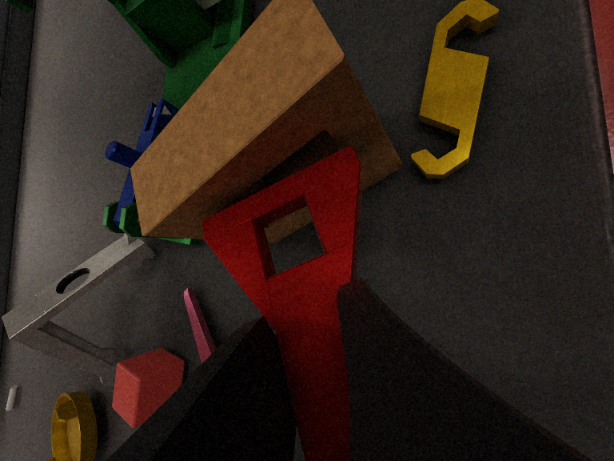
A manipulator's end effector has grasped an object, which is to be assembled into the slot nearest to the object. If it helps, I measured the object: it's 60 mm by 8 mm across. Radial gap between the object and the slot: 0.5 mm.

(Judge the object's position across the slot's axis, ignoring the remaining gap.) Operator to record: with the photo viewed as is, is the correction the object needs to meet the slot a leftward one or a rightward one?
Leftward

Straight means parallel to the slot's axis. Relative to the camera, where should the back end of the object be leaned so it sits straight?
Away from the camera

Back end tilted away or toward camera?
toward

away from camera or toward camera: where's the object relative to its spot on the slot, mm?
toward camera, 4.8 mm

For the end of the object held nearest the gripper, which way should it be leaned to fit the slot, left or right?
right

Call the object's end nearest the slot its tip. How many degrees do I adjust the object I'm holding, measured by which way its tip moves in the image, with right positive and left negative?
-3°

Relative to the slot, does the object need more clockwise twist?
No.

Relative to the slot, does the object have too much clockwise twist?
Yes.

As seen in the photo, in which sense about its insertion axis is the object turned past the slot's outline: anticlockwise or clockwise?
clockwise
